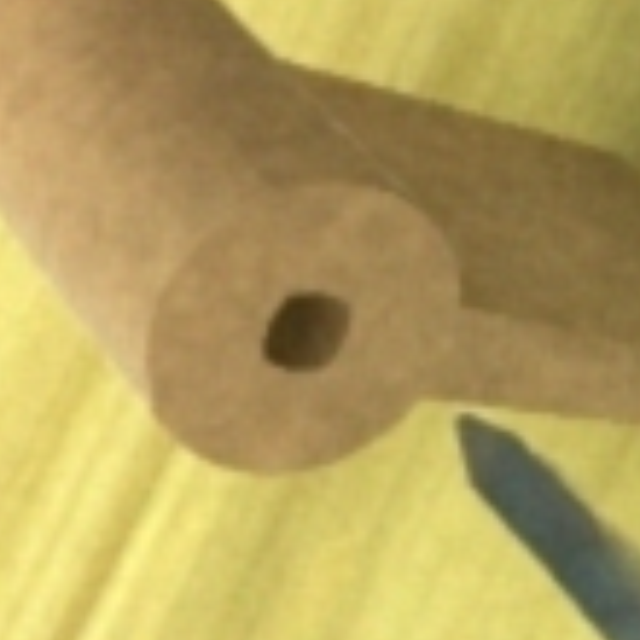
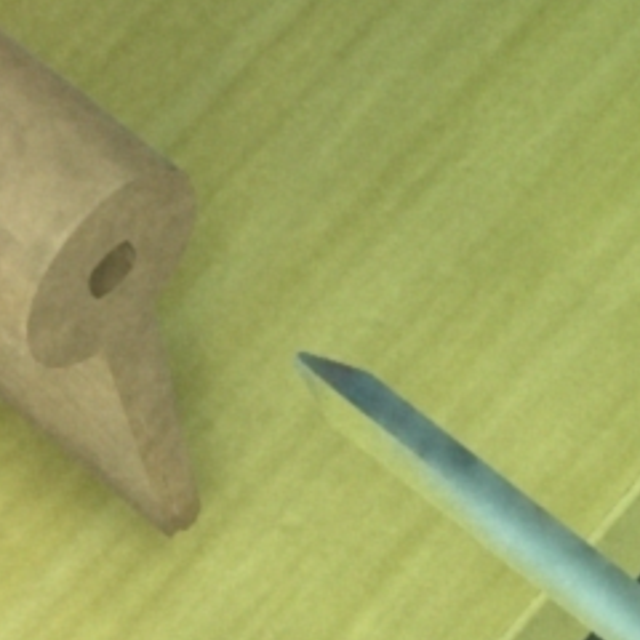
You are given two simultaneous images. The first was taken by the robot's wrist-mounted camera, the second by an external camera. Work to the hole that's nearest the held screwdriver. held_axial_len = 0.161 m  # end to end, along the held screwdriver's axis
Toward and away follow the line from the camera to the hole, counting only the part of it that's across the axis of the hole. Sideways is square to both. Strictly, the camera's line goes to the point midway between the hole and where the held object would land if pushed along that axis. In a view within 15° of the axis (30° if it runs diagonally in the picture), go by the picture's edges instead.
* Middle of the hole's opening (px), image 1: [307, 332]
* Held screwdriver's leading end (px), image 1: [465, 421]
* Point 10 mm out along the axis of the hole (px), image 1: [375, 409]
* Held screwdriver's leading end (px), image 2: [298, 357]
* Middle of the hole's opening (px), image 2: [112, 269]
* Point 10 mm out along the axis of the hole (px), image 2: [192, 333]
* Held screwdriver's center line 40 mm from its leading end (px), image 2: [635, 623]
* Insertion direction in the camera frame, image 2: [-0.71, -0.56, 0.43]
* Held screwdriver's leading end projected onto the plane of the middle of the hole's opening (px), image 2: [146, 237]
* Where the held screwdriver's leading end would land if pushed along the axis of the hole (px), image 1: [331, 273]
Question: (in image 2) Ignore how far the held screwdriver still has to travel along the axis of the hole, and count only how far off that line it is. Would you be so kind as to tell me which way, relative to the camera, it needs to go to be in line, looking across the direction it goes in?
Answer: Toward the camera
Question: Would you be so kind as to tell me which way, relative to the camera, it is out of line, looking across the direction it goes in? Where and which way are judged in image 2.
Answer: Away from the camera
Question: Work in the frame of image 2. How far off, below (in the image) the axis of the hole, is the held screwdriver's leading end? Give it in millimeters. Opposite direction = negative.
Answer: -4.1
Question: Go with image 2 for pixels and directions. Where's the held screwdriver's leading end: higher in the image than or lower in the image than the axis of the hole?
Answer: Higher
